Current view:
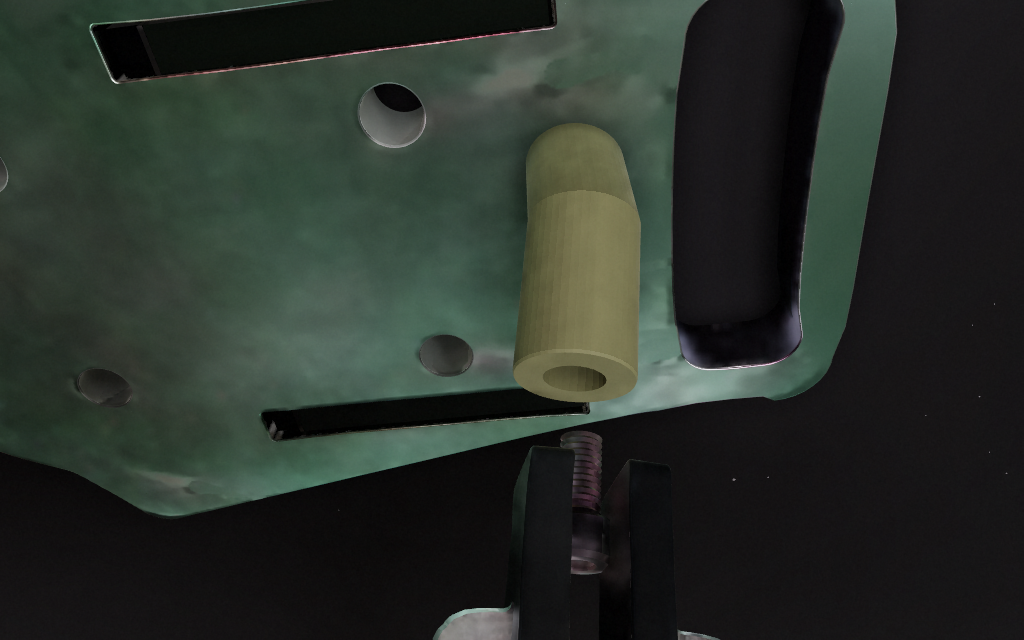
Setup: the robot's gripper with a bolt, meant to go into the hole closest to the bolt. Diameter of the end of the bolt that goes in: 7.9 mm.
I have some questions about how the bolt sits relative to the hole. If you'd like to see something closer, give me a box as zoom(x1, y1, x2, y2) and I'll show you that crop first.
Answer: zoom(420, 330, 730, 640)
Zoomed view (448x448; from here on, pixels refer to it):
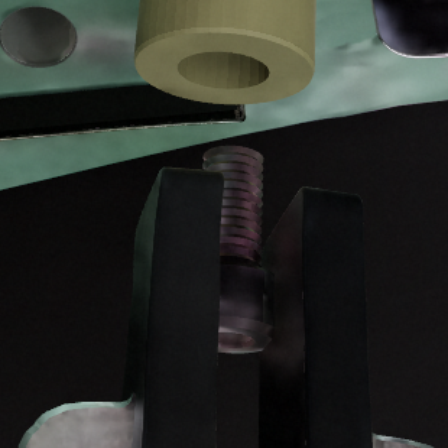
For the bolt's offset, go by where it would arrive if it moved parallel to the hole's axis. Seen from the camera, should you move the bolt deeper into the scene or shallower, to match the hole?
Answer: Shallower
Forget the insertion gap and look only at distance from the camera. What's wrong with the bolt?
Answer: Too far from the camera.
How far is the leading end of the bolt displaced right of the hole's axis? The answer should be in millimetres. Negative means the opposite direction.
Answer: 2
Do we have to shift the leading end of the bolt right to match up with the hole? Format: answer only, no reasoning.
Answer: no
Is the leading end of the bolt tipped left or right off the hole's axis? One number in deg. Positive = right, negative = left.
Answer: -1
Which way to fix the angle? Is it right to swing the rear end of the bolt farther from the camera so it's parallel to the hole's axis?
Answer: yes
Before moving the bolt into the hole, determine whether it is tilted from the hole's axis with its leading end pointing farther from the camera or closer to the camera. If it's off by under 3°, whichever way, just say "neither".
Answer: farther
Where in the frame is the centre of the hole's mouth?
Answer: [223, 70]
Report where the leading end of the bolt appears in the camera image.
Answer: [233, 158]
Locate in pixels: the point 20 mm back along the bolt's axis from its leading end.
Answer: [227, 310]
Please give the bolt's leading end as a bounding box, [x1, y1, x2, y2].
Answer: [202, 145, 263, 170]
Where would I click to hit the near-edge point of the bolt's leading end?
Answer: [234, 145]
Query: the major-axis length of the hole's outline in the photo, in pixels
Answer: 92 px
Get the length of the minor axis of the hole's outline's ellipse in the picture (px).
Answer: 37 px
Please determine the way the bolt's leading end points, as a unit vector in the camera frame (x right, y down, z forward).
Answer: [0.08, -0.84, 0.54]
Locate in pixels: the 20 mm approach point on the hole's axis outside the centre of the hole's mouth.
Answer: [213, 224]
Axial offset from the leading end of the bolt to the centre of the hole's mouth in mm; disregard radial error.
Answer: 9 mm
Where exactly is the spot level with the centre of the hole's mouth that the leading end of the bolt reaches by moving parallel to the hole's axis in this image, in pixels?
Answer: [236, 96]
